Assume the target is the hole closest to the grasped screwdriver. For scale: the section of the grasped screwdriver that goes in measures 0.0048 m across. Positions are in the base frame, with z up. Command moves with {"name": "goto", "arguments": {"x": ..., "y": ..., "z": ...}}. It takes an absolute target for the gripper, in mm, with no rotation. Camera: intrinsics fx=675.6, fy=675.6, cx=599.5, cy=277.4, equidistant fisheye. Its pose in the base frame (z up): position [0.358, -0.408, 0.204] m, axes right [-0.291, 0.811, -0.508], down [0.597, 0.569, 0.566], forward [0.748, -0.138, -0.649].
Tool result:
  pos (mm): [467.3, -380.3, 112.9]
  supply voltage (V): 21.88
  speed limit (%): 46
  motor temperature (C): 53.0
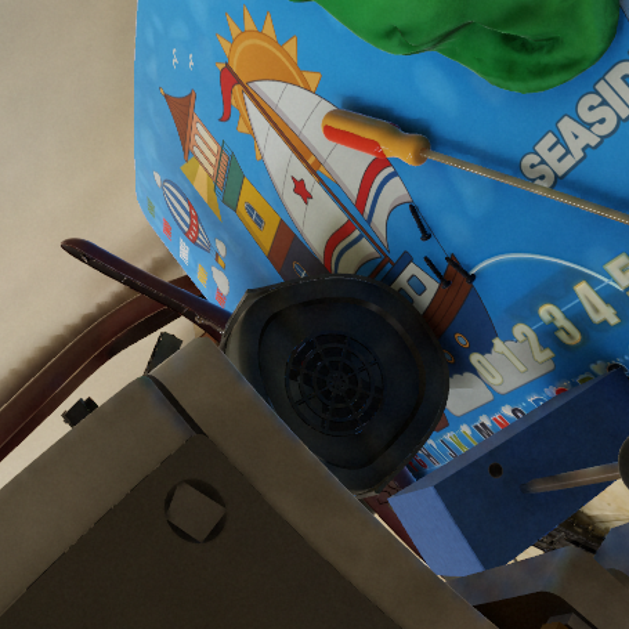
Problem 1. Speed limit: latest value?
46%

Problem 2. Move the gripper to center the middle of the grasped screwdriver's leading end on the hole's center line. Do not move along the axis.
{"name": "goto", "arguments": {"x": 464.9, "y": -386.8, "z": 107.8}}

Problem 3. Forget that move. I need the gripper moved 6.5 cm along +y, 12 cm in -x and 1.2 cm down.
{"name": "goto", "arguments": {"x": 347.3, "y": -315.3, "z": 100.9}}
